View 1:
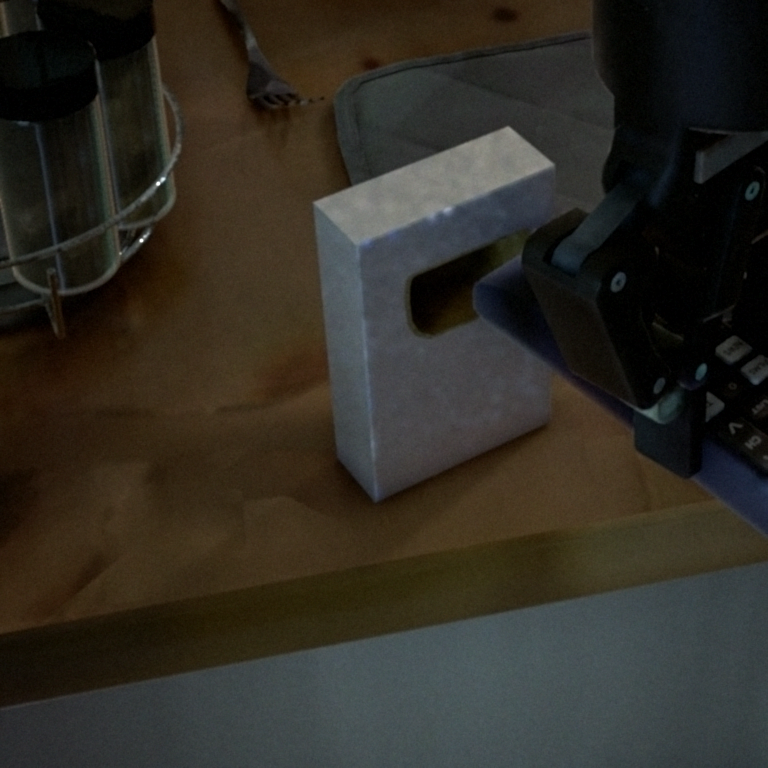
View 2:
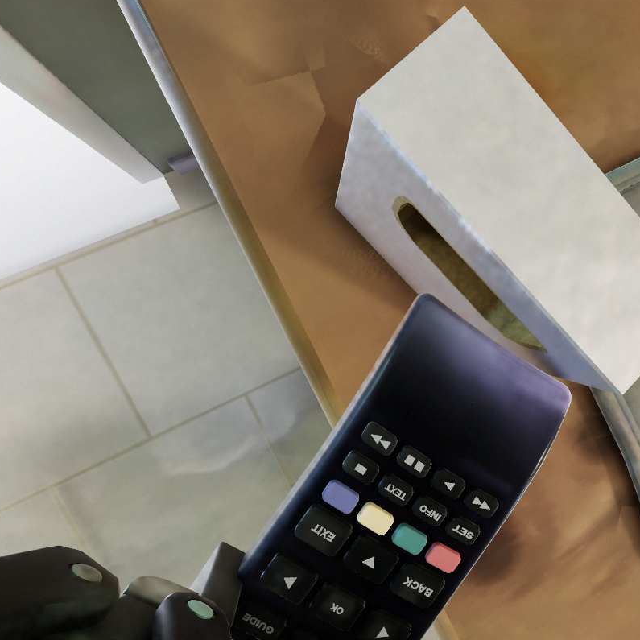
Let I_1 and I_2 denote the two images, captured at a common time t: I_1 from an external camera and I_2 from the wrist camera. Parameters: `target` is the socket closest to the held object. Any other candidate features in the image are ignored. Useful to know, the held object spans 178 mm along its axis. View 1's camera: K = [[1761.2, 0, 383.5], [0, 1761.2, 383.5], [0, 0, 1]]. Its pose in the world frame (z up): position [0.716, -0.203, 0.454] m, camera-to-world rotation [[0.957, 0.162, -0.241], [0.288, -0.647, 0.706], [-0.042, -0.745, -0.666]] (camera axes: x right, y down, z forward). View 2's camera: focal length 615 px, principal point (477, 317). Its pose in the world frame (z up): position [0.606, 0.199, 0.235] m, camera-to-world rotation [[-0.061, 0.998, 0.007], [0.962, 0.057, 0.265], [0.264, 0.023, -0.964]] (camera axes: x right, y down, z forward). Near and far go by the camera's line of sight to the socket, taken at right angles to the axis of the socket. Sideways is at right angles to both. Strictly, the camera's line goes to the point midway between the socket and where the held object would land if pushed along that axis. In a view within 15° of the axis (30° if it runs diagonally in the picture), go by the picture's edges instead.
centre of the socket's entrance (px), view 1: (468, 287)
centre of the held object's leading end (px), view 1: (515, 265)
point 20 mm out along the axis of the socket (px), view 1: (501, 319)
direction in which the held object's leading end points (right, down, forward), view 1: [-0.68, -0.57, 0.47]
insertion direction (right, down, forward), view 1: [-0.51, -0.56, 0.66]
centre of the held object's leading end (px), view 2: (498, 338)
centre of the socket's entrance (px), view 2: (462, 278)
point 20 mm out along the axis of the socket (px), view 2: (402, 336)
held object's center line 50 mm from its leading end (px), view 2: (377, 510)
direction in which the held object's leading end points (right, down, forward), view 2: [0.57, -0.82, 0.00]
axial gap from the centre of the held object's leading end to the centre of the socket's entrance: 4 mm
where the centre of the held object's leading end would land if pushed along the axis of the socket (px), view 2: (511, 325)
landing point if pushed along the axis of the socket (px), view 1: (507, 259)

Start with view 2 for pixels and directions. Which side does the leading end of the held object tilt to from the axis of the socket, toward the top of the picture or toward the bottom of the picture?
up

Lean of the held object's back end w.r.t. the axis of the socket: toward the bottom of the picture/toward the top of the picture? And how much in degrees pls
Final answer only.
down, 10.1°

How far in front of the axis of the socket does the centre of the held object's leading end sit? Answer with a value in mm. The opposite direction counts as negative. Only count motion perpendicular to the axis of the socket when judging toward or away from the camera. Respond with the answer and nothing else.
2

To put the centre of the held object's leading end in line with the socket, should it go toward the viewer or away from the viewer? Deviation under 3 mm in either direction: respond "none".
none

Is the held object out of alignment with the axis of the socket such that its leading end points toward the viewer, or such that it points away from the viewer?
toward

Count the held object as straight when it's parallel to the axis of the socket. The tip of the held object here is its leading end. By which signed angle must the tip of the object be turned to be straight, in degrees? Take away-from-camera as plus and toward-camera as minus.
+10.1°
